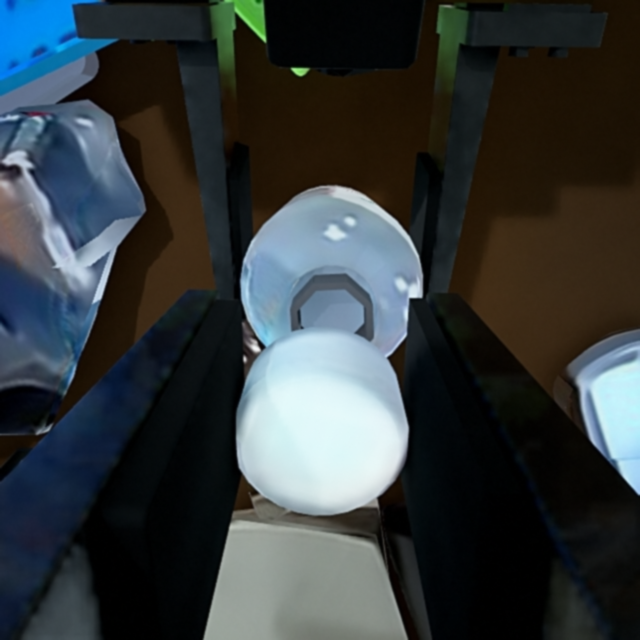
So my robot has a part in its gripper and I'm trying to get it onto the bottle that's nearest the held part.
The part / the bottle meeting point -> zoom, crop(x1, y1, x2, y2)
crop(200, 220, 500, 520)
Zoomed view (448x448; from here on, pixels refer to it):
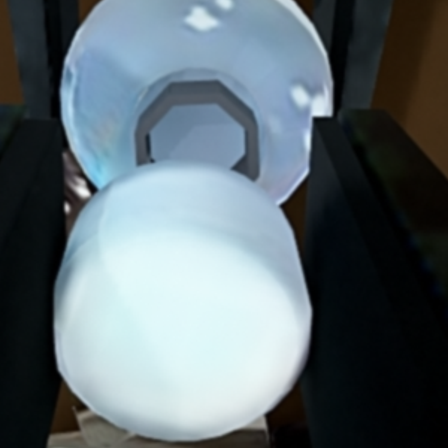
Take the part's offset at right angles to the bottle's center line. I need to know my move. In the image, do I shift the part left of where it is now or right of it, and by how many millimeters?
Right of it, 2 mm
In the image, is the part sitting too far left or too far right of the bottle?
Left
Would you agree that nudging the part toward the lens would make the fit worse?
No
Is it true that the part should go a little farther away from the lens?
No
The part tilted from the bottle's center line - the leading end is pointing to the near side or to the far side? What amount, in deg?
5° to the near side
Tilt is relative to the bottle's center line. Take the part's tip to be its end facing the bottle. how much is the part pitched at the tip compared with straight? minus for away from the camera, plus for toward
+5°
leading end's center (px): [182, 267]
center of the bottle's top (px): [197, 155]
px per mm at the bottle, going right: 7.7
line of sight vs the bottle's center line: 16°
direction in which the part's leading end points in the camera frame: [0.02, -0.34, 0.94]
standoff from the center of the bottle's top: 32 mm
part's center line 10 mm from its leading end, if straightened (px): [181, 315]
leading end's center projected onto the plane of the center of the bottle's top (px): [184, 170]
